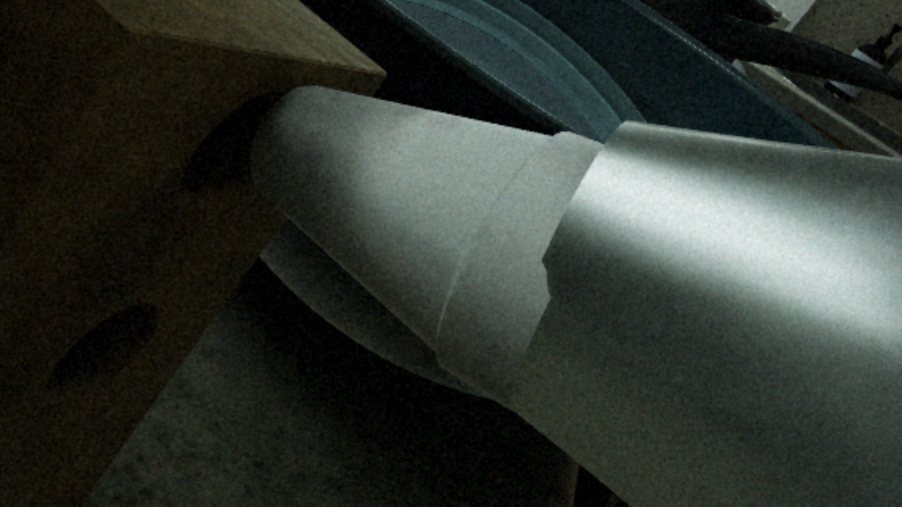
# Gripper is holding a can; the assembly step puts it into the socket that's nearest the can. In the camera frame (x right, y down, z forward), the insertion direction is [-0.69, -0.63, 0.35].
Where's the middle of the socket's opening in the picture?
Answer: (240, 151)

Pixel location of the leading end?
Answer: (277, 136)

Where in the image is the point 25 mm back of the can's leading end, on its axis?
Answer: (423, 204)

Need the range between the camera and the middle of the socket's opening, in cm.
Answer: 13.2 cm

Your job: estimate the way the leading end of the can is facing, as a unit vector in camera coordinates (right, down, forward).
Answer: [-0.81, -0.39, 0.44]

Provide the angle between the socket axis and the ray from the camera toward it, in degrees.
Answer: 66

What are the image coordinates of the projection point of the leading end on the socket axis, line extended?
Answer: (252, 163)

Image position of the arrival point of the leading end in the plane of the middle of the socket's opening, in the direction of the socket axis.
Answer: (264, 124)

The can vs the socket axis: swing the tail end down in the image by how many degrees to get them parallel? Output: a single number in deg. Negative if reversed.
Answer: +15

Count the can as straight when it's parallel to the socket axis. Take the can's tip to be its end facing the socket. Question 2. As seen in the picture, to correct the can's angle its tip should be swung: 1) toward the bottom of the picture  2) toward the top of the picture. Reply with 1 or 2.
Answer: 2

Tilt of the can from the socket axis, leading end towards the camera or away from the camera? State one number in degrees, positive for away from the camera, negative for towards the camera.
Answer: +7

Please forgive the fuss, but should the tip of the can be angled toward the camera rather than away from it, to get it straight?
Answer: Yes
